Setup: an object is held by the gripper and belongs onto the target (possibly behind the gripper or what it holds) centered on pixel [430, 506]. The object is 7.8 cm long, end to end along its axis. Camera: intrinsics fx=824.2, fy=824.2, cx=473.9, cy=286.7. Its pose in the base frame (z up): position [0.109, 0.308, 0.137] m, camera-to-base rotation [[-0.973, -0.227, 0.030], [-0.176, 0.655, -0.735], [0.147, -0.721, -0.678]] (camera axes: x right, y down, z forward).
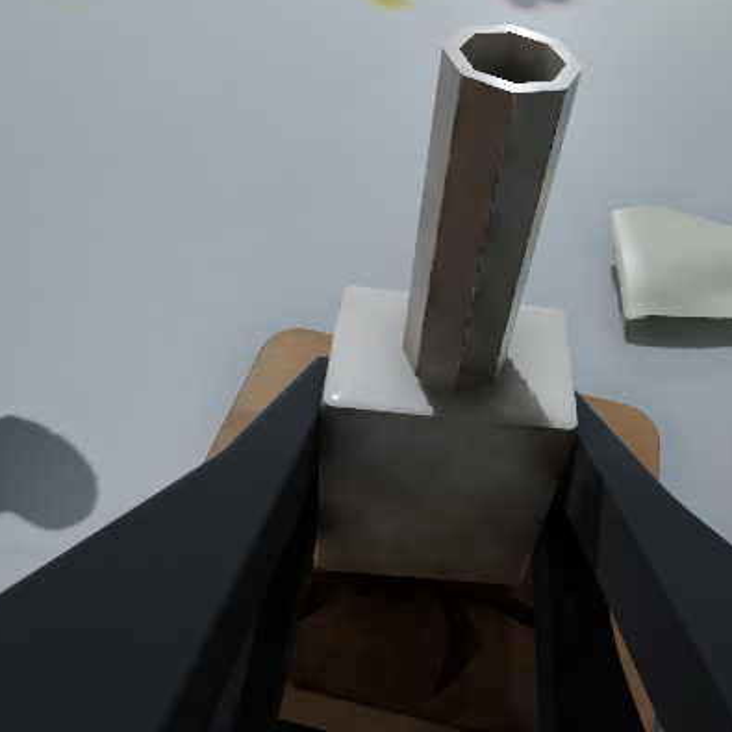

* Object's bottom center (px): [423, 517]
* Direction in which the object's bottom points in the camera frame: [-0.15, 0.72, 0.67]
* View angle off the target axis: 32°
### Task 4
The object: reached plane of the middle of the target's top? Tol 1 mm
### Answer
No
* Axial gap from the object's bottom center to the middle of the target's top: 3 mm
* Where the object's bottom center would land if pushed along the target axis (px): [421, 526]
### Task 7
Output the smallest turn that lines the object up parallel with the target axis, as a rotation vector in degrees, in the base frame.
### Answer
[0, 0, 0]
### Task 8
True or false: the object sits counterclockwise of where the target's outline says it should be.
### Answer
True.
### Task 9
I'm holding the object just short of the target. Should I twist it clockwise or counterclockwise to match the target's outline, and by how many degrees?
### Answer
Clockwise, 10 degrees.
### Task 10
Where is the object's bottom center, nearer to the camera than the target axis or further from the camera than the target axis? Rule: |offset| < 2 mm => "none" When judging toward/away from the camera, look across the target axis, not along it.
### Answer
Nearer
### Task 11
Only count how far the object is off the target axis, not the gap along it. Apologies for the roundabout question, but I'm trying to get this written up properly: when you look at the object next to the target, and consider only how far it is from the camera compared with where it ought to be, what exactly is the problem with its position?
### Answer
It's too close to the camera
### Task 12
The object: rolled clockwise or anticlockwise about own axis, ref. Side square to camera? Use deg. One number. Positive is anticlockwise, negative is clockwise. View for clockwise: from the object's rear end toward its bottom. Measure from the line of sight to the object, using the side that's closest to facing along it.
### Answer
+7
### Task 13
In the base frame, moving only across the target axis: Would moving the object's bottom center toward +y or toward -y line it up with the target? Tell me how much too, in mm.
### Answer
4 mm -y
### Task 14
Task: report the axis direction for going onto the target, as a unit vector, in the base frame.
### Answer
[0.00, 0.00, -1.00]
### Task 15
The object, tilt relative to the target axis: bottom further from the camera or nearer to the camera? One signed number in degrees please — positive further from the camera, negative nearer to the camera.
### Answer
0
